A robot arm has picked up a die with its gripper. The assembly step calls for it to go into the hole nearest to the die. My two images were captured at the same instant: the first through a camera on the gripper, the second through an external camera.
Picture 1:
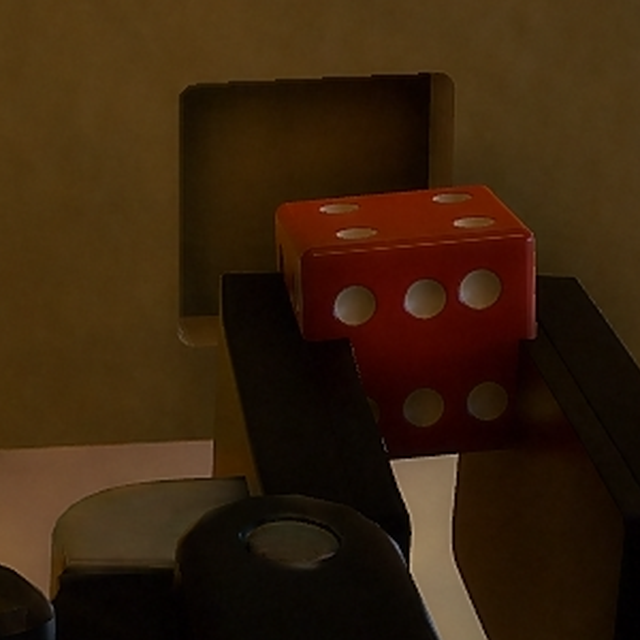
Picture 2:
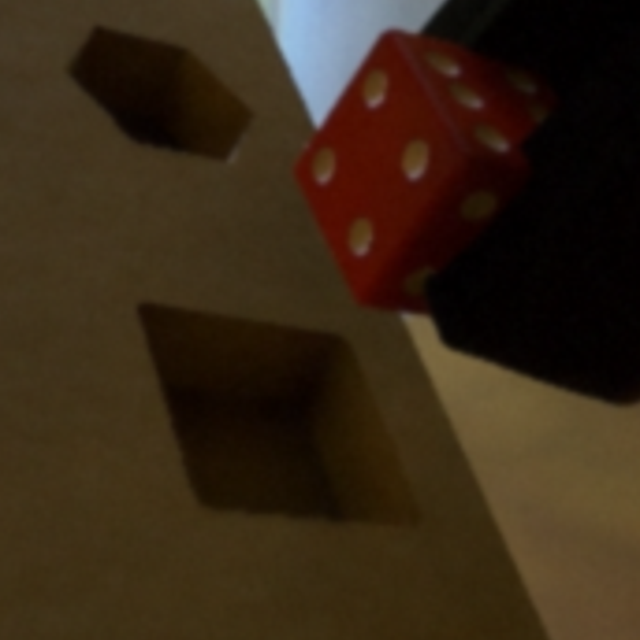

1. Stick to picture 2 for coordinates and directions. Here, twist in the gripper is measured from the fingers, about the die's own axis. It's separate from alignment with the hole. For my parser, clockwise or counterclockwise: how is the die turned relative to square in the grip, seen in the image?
counterclockwise
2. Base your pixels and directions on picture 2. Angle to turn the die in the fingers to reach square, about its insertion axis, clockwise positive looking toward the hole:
+5°
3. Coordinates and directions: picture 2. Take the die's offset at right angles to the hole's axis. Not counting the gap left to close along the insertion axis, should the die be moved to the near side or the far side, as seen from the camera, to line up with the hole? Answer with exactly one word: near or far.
near
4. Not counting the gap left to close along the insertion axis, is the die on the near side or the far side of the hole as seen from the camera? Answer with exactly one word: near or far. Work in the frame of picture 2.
far
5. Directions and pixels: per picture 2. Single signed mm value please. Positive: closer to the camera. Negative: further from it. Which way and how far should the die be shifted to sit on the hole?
3
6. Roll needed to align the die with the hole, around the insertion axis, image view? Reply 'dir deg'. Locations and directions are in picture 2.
cw 3
